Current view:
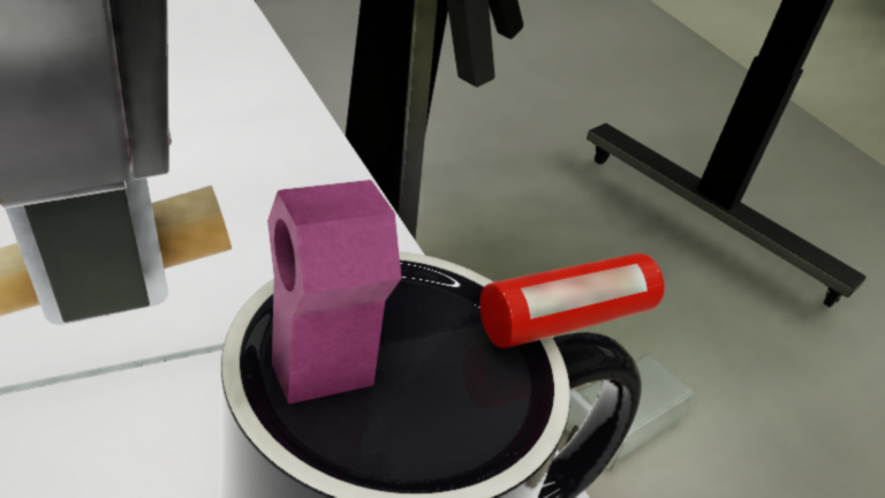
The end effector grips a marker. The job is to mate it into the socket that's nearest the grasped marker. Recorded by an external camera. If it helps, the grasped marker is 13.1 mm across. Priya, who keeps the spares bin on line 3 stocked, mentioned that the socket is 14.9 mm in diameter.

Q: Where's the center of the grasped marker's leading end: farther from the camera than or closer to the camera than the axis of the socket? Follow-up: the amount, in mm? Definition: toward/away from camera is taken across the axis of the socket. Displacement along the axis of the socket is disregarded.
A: closer, 1 mm

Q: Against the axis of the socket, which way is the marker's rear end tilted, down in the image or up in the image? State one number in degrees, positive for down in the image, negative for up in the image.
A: 10

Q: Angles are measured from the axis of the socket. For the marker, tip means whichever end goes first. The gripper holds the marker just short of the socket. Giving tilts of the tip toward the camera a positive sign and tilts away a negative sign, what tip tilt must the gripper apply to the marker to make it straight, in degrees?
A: -8°

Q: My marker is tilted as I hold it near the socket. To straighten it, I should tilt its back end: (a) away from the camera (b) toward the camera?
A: b
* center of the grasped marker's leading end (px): (221, 217)
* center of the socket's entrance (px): (284, 255)
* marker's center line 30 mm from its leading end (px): (61, 264)
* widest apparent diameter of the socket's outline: 74 px
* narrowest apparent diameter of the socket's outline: 18 px
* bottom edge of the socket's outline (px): (289, 291)
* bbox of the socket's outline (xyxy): [274, 218, 295, 291]
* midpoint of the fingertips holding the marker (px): (102, 276)
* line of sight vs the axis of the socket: 76°
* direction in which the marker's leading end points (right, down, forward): [0.91, -0.30, 0.27]
